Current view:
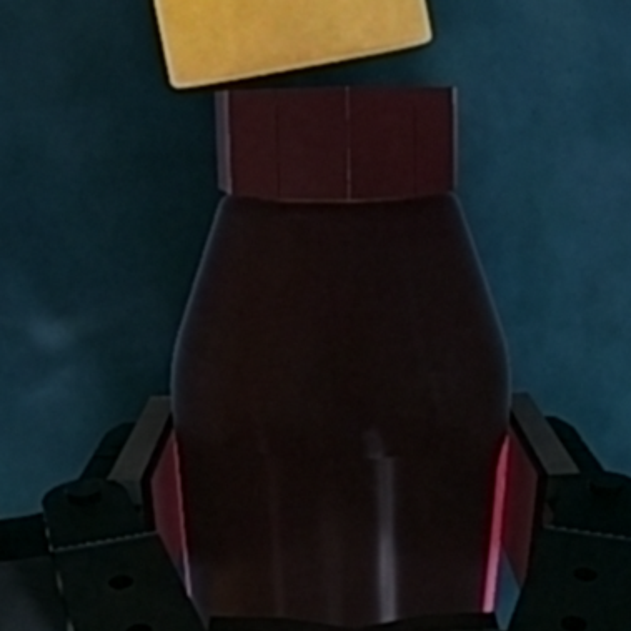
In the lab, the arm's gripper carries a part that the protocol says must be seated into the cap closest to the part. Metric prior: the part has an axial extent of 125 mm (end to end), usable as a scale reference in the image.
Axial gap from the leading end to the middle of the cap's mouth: 5 mm
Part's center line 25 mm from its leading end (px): [339, 246]
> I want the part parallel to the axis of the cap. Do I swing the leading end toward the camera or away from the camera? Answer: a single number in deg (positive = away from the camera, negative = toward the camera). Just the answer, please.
0
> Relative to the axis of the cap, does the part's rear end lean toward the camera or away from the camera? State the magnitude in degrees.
0°
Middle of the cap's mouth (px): [301, 63]
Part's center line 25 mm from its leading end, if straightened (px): [364, 244]
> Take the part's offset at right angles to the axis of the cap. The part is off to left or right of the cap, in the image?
Right
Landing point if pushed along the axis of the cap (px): [330, 55]
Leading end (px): [336, 87]
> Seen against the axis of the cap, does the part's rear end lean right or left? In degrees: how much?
9° left
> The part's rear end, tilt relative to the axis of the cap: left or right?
Left
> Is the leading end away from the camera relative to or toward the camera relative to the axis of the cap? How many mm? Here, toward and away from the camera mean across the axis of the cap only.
Can't tell exactly from this view: probably between 24 mm toward and 4 mm away. I'd look again from closer, or from another side.
